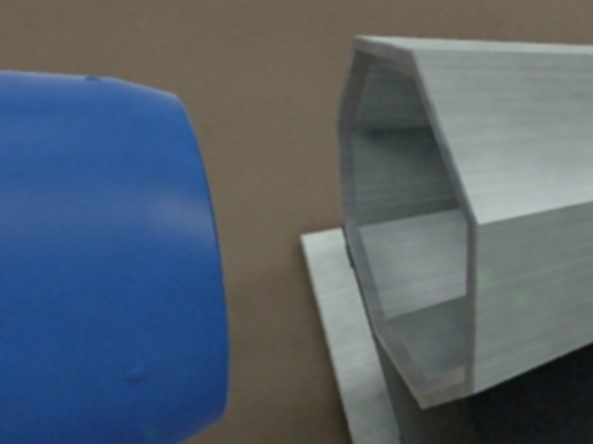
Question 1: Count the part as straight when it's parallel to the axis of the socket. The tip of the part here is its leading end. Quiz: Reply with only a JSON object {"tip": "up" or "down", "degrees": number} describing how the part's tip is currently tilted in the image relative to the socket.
{"tip": "down", "degrees": 3}

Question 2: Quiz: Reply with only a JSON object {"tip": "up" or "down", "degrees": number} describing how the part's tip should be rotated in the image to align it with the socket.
{"tip": "up", "degrees": 3}

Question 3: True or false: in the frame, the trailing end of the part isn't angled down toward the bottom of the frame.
True

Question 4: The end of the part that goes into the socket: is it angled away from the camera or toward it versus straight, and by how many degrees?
Away from the camera, 8°

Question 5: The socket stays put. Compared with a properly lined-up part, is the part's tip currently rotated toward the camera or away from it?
The tip is rotated 8° away from the camera.

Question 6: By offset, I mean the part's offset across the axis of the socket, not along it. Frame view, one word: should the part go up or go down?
down

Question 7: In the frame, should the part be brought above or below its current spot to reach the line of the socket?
Below

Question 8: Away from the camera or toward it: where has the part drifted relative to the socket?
Away from it

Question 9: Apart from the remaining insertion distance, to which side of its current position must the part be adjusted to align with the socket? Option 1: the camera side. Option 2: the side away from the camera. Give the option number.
1

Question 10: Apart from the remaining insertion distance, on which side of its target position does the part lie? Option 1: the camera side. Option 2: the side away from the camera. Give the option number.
2
